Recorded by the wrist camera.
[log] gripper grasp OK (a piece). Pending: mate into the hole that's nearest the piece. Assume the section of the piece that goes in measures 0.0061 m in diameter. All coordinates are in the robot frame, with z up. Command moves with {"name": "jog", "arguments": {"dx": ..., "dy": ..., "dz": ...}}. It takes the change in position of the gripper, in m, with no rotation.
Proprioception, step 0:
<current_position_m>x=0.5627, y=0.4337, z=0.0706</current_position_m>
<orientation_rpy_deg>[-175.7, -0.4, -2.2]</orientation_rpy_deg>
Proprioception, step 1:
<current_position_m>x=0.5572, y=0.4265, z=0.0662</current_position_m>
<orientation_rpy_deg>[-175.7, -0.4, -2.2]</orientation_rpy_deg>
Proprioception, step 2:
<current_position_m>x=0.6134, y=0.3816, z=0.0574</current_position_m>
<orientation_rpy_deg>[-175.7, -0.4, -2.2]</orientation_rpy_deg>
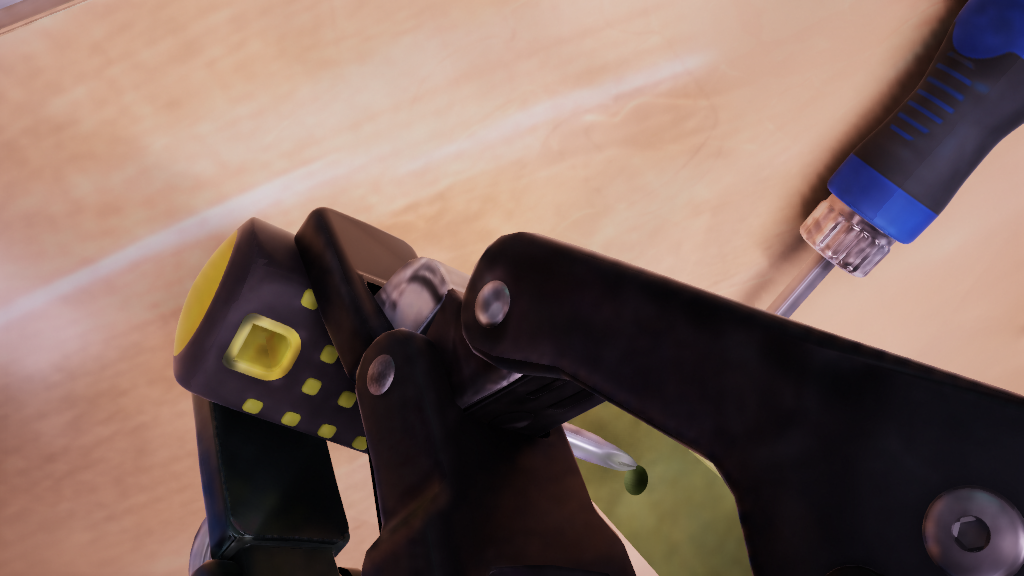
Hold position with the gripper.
{"name": "jog", "arguments": {"dx": 0.0000, "dy": 0.0000, "dz": 0.0000}}
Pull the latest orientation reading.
[-175.7, -0.4, -2.2]
